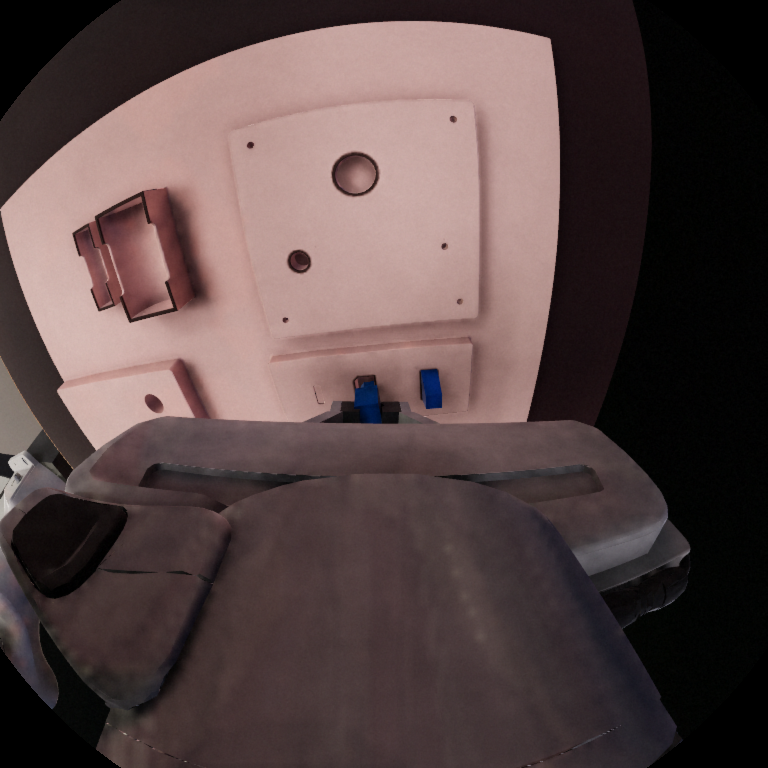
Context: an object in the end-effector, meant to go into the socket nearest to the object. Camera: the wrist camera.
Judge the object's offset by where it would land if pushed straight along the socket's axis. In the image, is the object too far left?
No
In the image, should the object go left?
Yes
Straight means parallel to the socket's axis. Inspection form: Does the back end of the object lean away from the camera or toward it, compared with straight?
The back end leans 6° toward the camera.
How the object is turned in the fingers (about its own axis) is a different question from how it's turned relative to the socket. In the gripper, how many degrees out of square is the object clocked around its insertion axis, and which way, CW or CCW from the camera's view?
11° CCW
